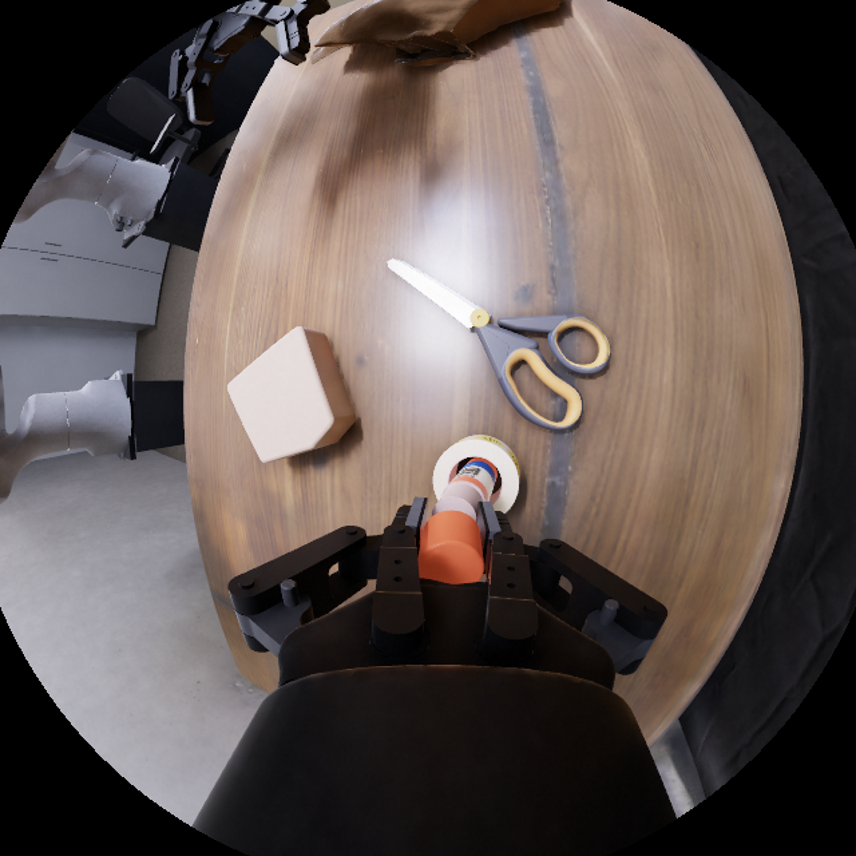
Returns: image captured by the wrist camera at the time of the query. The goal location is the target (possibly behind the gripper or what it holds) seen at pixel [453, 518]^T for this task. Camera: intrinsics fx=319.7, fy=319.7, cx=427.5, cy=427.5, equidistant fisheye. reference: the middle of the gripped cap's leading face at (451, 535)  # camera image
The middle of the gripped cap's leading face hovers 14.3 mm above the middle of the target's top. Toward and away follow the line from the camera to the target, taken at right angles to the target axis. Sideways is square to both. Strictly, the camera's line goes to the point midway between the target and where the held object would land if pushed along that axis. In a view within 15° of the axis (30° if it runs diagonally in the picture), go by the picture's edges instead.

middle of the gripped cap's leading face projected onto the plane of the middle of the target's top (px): (457, 524)
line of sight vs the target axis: 25°
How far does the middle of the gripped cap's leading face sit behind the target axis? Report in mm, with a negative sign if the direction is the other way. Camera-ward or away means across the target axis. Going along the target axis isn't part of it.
1.6
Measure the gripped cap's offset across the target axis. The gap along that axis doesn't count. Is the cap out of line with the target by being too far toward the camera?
No
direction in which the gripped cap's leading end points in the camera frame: [0.08, -0.17, 0.98]
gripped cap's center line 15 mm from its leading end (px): (450, 552)
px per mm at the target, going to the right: 2.0
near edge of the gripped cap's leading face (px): (464, 512)
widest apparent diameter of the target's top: 47 px
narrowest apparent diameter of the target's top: 42 px
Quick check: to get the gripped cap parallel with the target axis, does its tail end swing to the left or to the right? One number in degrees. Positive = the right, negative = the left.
-13
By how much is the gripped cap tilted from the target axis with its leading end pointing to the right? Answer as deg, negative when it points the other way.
-13
